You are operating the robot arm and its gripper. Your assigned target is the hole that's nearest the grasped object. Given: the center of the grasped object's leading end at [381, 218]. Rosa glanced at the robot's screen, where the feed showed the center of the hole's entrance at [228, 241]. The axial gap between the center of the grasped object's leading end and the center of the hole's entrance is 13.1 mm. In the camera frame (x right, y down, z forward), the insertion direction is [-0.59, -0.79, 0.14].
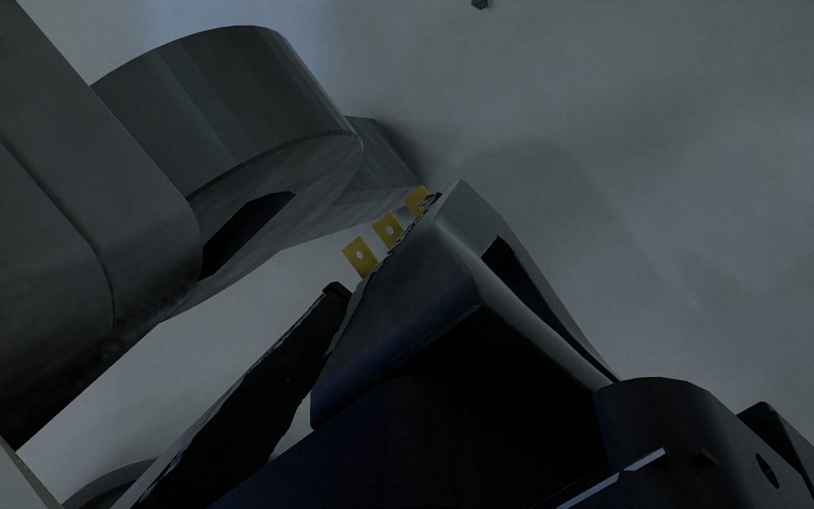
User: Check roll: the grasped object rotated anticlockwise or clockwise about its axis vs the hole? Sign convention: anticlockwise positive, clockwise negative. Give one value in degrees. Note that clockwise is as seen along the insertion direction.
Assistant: -2.3
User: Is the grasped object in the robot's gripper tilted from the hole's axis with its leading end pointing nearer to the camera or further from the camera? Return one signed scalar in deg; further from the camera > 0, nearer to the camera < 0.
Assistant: -4.6
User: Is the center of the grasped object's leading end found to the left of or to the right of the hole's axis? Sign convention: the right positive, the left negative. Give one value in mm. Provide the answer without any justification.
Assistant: 26
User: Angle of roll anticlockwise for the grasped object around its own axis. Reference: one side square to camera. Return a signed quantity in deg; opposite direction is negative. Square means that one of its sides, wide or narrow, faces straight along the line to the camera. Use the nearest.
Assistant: 22.5
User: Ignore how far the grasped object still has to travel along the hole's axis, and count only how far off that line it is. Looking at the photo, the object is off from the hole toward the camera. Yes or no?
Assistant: No
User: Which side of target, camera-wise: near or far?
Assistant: Far.
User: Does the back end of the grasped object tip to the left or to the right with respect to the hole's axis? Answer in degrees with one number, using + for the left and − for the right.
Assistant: -0.3
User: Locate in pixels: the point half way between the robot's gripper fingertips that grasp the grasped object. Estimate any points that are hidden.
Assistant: [407, 262]
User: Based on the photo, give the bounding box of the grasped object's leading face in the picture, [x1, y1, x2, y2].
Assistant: [341, 184, 422, 250]
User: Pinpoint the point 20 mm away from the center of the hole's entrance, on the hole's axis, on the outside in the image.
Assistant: [290, 328]
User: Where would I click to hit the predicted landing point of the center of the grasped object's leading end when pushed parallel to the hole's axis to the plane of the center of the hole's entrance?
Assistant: [340, 163]
